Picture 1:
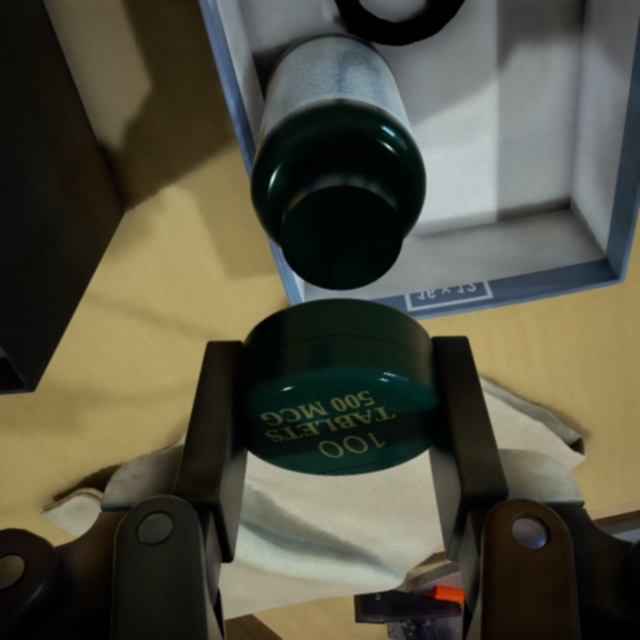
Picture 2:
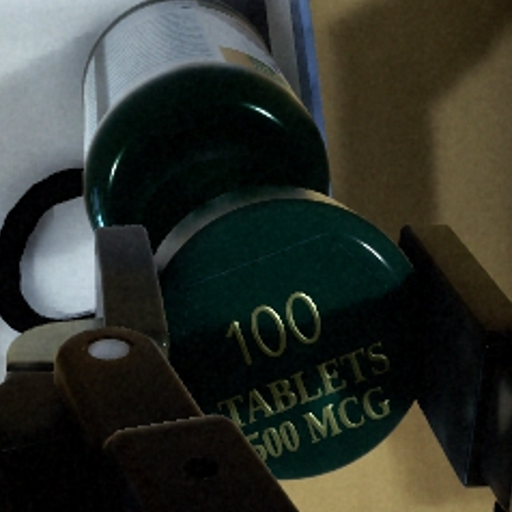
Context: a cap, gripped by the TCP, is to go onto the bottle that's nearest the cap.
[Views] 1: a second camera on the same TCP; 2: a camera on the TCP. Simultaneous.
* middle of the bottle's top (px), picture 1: [341, 241]
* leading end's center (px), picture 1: [336, 358]
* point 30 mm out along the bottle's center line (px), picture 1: [346, 315]
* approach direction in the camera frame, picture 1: [-0.01, -0.63, 0.77]
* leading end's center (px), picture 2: [268, 313]
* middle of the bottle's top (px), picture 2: [221, 237]
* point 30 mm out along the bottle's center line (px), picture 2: [243, 310]
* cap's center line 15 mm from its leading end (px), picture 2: [285, 340]
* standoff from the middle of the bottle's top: 39.0 mm
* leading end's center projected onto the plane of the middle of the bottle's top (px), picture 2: [236, 217]
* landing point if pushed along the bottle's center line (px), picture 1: [332, 254]
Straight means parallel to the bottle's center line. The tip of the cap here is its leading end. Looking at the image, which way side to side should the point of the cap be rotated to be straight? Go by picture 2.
Right
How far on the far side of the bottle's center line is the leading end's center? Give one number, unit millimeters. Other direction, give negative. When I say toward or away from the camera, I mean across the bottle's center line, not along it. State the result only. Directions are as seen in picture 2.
-3.0
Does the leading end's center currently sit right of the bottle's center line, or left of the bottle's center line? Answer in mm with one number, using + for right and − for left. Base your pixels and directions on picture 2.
3.6
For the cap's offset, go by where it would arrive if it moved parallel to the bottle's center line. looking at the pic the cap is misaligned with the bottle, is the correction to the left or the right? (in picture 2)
to the left
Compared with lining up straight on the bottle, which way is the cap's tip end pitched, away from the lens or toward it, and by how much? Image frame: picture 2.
Away from the lens, 11.6°
